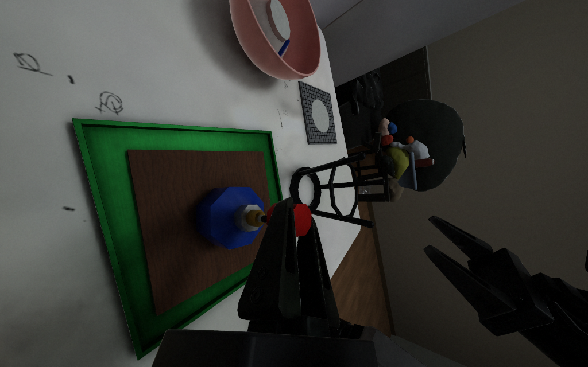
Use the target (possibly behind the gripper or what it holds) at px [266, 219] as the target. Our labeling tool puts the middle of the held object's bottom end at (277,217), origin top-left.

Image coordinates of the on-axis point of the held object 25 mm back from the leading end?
(299,219)
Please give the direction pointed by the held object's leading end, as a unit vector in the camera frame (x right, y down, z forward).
[-0.73, 0.06, 0.68]
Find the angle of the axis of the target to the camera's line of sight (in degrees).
40.8°
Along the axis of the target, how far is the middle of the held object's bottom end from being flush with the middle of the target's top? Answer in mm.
16.3 mm
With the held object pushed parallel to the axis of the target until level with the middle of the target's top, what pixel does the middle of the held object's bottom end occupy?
(265,216)
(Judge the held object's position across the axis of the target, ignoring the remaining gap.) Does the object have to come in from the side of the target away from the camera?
No
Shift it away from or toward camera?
Away
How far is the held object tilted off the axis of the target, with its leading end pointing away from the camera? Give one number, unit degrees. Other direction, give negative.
1.8
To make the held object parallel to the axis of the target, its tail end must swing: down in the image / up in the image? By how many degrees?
Up, 0.5°
